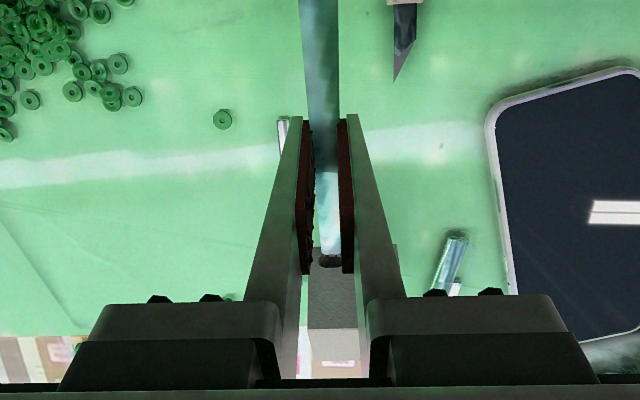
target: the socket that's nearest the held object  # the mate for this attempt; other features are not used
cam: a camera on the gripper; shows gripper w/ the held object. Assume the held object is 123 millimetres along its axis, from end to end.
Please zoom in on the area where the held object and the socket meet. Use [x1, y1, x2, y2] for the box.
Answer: [290, 200, 390, 300]
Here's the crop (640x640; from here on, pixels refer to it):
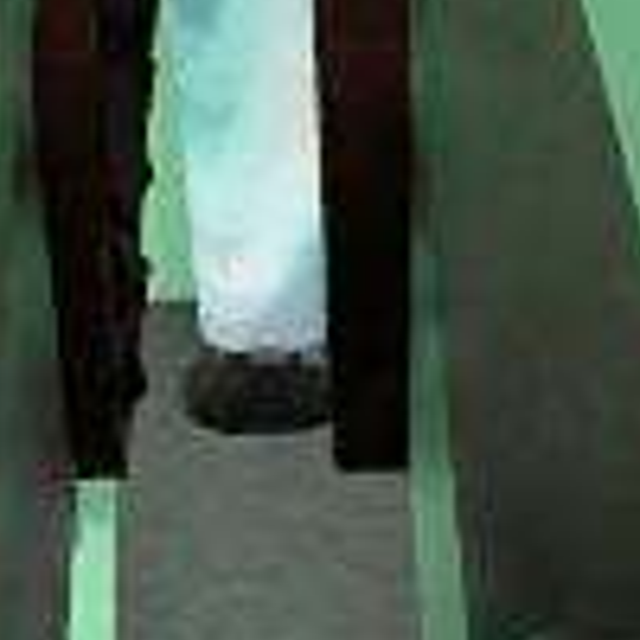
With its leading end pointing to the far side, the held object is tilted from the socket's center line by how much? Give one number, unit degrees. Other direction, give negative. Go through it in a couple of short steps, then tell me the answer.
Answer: If it were straight, the held object would be seen about 30° from end-on
It's seen about 30° from end-on
Its back end leans 30 - 30 = 0°
Answer: 0
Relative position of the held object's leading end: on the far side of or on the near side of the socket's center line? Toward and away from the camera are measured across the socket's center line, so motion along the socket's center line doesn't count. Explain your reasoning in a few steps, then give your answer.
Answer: Leading end at [266, 326], socket at [264, 389]
Gap along the axis ≈ 4.0 mm
Pushed straight in, it lands at [268, 355]
Its miss has a component of 33.6 px to the far side
Scale that way ≈ 12.65 px/mm
Offset = 33.6 / 12.65 = 2.7 mm
Answer: Far side
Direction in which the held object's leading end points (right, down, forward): [0.05, 0.60, 0.80]
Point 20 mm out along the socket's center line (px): [252, 237]
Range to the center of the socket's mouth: 18.1 cm
